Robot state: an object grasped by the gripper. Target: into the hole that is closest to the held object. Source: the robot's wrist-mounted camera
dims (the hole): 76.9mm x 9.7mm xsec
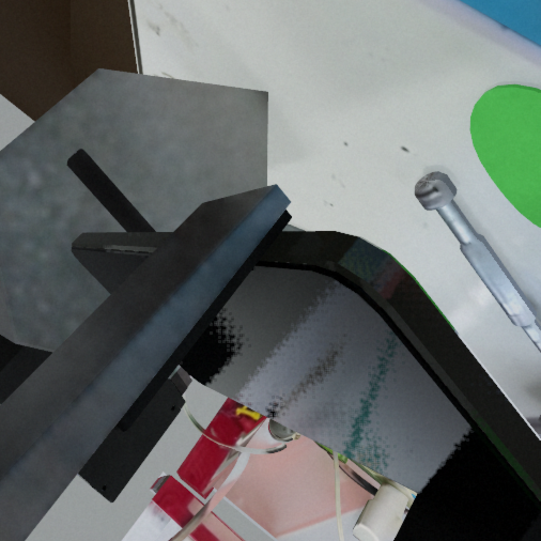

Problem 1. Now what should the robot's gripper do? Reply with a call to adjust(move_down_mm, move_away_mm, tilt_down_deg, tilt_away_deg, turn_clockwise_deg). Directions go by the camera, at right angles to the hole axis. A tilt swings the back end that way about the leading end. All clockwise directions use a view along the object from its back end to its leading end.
adjust(-33.5, 6.3, -2, 1, 1)
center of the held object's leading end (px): (138, 309)
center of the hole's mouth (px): (135, 224)
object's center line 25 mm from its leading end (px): (162, 316)
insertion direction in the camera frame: [-0.44, 0.07, 0.90]
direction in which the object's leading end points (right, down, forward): [-0.42, 0.03, 0.91]
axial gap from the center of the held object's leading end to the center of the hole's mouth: 22.1 mm
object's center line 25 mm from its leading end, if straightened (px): (164, 313)
